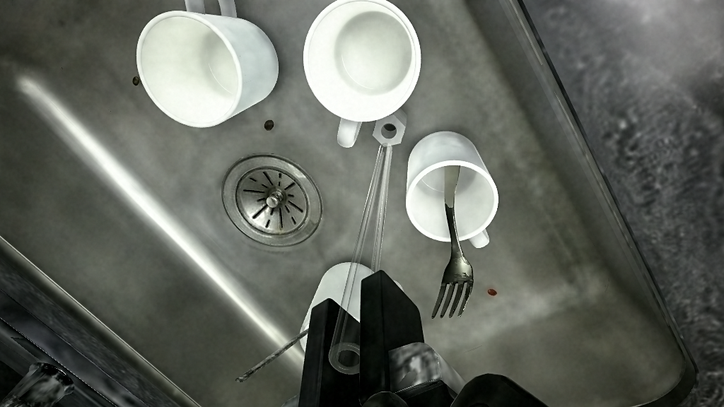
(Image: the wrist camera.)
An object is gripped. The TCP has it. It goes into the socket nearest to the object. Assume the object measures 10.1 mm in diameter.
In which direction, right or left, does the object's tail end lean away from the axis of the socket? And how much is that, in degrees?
Right, 1°

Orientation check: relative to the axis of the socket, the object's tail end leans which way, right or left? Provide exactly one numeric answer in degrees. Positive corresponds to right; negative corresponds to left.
1

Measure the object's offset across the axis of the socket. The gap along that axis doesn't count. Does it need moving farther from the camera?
No.

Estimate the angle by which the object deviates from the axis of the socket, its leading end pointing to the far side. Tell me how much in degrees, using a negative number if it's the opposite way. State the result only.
3

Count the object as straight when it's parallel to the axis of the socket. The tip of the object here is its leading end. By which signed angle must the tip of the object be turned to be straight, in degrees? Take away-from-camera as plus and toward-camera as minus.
-3°

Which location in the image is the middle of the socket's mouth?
[388, 131]

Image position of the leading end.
[385, 149]

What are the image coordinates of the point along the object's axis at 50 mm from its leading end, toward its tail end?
[382, 168]

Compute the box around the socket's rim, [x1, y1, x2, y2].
[381, 123, 396, 138]

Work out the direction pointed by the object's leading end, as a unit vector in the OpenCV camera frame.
[0.11, -0.39, 0.92]

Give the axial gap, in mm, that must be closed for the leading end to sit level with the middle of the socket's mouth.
Hard to tell from nearly end-on: probably 5 to 37 mm. A side view would settle it.
